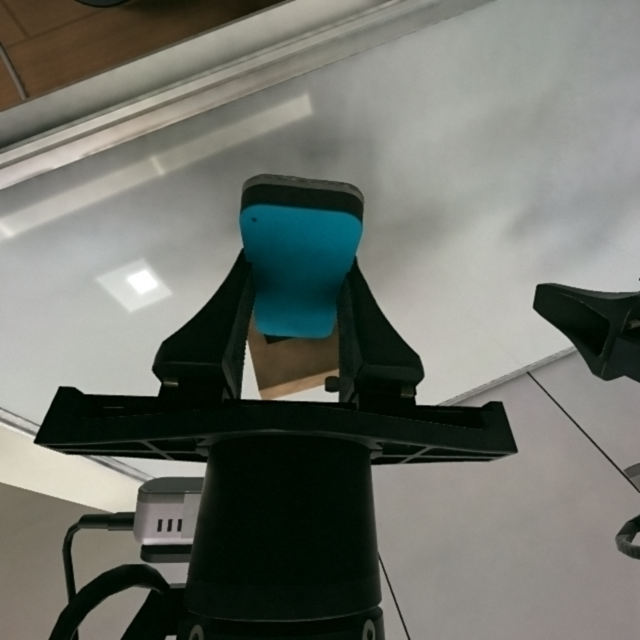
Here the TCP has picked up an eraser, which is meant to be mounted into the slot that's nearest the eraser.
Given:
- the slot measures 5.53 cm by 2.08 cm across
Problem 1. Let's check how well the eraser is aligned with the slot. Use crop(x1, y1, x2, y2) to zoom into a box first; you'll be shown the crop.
crop(180, 160, 440, 420)
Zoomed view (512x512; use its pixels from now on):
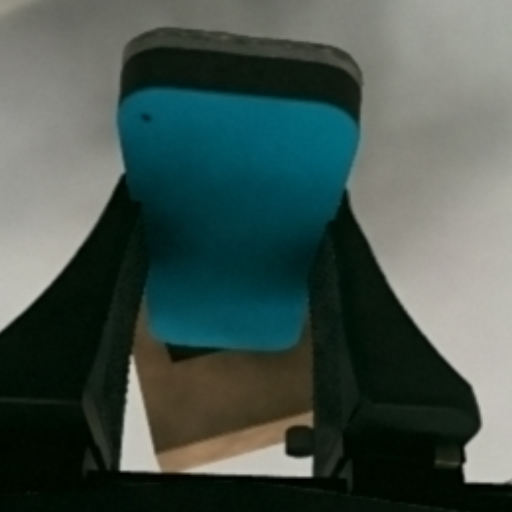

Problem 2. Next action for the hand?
Twist the eraser 18° anticlockwise, as seen from its back end. Move the eraser 2.5 mm to the right and 12.0 mm away from the viewer. Then push it straight in.

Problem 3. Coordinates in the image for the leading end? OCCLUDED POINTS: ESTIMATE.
(225,326)

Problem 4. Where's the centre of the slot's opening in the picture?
(232,322)

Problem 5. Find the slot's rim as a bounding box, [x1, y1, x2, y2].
[155, 285, 303, 360]

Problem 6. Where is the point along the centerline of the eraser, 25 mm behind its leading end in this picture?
(228,289)

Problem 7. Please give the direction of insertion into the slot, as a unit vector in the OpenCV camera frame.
[-0.08, 0.46, 0.89]

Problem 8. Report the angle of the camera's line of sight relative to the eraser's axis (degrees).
28

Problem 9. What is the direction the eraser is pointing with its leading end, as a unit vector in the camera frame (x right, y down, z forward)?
[-0.10, 0.48, 0.87]

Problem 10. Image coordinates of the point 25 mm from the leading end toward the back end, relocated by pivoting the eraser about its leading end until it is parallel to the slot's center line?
(225,291)

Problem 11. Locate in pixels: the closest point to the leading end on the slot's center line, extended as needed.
(233,296)

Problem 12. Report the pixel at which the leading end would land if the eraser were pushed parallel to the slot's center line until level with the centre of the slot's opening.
(225,351)

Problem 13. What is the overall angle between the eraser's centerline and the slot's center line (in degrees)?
2
